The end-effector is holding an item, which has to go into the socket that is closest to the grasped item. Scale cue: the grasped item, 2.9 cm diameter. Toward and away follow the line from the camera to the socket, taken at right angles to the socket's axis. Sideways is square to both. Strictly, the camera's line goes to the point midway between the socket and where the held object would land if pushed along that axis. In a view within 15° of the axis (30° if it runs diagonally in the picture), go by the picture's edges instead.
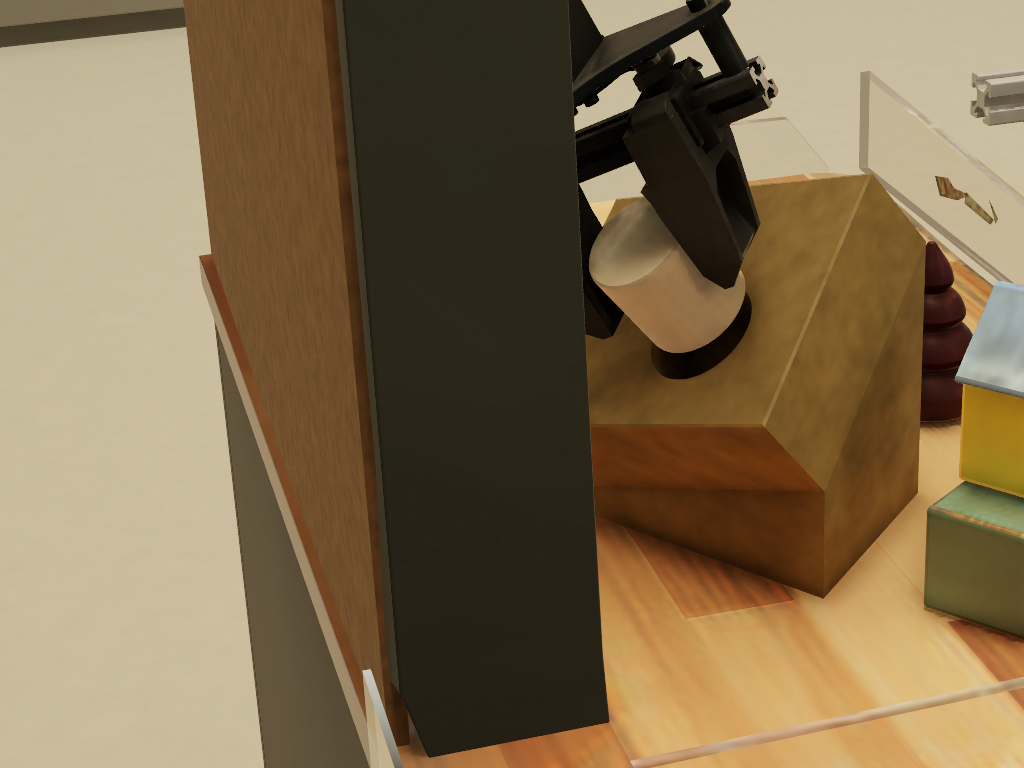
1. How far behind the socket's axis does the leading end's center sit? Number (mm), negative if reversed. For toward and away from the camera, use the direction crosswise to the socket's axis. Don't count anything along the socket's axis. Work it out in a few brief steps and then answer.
Leading end at (698, 308), socket at (700, 330)
Gap along the axis ≈ 3.5 mm
Pushed straight in, it lands at (706, 316)
Its miss has a component of 7.1 px away from the viewer
Scale that way ≈ 2.35 px/mm
Offset = 7.1 / 2.35 = 3.0 mm
Final answer: 3.0
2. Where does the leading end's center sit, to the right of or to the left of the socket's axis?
Right
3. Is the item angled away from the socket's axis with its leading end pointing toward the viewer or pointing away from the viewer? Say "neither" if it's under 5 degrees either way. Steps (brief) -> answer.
If it were straight, the item would be seen about 53° from end-on
It's seen about 51° from end-on
Its back end leans 53 - 51 = 2° toward the viewer, so its leading end points away from the viewer
Final answer: neither
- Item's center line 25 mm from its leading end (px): (645, 251)
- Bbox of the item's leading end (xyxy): [651, 262, 747, 355]
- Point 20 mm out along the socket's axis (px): (657, 284)
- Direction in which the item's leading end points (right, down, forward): [0.58, 0.55, 0.60]
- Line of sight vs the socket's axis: 53 degrees
